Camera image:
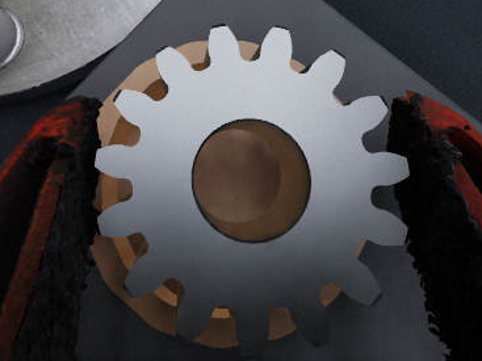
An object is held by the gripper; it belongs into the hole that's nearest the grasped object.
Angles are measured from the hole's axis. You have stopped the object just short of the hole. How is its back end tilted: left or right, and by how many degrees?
Right, 6°
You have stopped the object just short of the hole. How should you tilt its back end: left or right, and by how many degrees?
Left, 6°
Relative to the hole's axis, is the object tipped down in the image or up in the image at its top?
Down
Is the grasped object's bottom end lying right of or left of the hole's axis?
Right
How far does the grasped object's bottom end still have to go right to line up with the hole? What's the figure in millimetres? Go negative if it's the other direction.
-4
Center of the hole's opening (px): x=219, y=180
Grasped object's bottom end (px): x=235, y=174
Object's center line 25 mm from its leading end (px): x=250, y=179
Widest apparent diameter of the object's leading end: 261 px
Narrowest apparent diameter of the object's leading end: 246 px
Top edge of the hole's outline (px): x=216, y=61
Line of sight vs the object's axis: 5°
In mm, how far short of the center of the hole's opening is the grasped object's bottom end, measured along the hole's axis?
Hard to tell when looking along the axis: probably 11 to 25 mm. A side view would help.
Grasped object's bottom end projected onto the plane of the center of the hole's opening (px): x=238, y=181
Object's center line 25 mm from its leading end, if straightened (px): x=229, y=159
